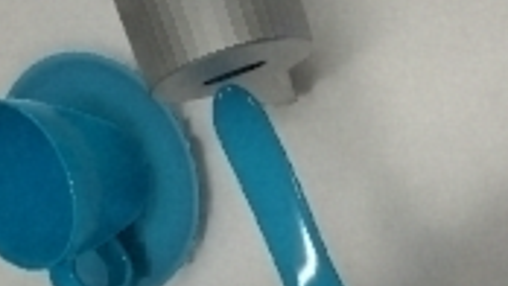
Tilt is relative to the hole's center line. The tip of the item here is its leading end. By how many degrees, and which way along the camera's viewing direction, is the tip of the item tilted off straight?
5.7° away from the camera
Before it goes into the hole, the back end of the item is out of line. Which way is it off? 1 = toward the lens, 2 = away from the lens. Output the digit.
1
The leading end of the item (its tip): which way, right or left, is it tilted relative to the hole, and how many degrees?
Left, 5.1°
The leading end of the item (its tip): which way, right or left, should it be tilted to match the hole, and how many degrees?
Right, 5.1°
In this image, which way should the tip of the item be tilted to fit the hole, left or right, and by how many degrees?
Right, 5.1 degrees
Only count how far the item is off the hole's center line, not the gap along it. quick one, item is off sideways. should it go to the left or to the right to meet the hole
to the right
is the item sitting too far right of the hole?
no
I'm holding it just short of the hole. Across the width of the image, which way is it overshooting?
To the left.
